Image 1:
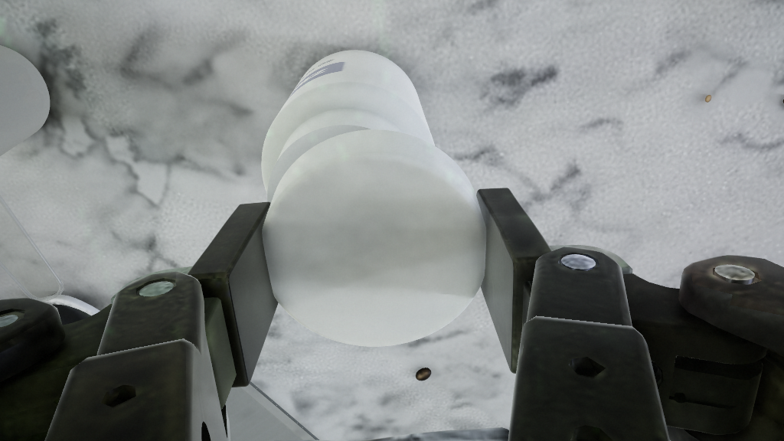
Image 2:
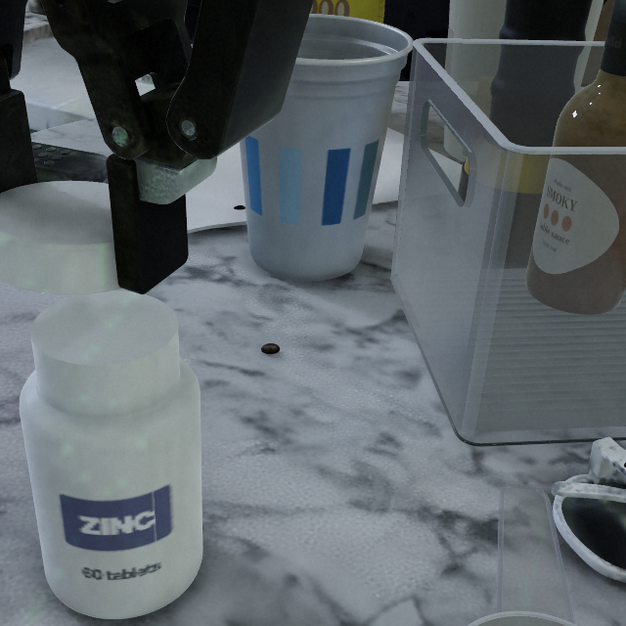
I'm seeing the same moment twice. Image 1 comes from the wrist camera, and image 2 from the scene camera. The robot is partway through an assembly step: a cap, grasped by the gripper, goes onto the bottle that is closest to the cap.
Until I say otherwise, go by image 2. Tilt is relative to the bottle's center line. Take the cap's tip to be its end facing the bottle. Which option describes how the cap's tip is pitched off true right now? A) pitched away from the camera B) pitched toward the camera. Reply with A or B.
B
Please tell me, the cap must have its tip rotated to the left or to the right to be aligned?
To the right.
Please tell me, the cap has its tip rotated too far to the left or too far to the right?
Too far to the left.
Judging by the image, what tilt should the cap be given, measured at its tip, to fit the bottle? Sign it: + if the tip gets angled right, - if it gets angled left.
3°
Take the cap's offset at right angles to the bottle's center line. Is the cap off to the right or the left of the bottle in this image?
The left
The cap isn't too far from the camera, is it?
Yes, it is.
